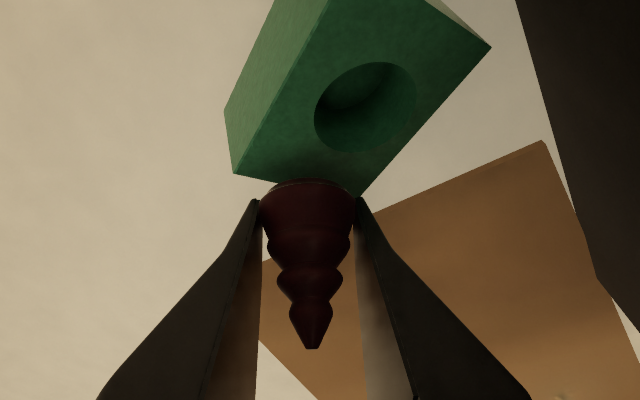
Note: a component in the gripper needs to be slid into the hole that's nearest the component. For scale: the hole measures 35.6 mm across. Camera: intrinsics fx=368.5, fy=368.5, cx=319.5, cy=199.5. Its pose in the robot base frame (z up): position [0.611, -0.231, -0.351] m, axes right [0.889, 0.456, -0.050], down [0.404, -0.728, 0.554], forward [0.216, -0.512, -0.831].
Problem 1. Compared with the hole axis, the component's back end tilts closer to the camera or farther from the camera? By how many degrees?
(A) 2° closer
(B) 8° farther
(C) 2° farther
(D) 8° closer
B
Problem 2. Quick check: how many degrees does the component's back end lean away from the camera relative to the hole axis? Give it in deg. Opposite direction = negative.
8
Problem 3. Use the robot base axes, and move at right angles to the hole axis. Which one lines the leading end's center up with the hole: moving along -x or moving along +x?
+x
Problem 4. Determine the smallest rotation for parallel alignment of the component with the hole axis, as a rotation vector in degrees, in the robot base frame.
[-15, 4, 7]
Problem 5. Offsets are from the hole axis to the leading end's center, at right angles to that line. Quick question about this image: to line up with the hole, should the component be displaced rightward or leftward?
It should be displaced rightward.
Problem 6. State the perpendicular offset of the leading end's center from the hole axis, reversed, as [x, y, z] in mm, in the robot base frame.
[8.2, 32.8, 0.6]
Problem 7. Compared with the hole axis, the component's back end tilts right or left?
Left
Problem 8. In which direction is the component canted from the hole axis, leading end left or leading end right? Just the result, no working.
Right
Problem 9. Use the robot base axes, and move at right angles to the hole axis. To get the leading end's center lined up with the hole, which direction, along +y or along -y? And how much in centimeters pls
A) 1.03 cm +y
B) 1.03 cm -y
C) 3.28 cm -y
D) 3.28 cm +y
D
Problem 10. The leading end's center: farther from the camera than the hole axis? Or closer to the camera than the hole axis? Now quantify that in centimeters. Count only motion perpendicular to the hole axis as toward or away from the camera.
Farther, 1.66 cm
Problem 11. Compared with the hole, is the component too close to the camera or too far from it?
Too far
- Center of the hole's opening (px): (365, 112)
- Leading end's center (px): (307, 195)
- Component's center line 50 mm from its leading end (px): (311, 344)
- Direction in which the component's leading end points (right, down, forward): [-0.04, -0.89, 0.46]
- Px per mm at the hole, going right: 3.1
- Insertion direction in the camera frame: [-0.25, -0.75, 0.61]
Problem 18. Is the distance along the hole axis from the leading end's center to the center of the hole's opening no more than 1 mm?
No
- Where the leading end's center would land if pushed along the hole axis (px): (301, 175)
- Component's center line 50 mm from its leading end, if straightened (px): (348, 329)
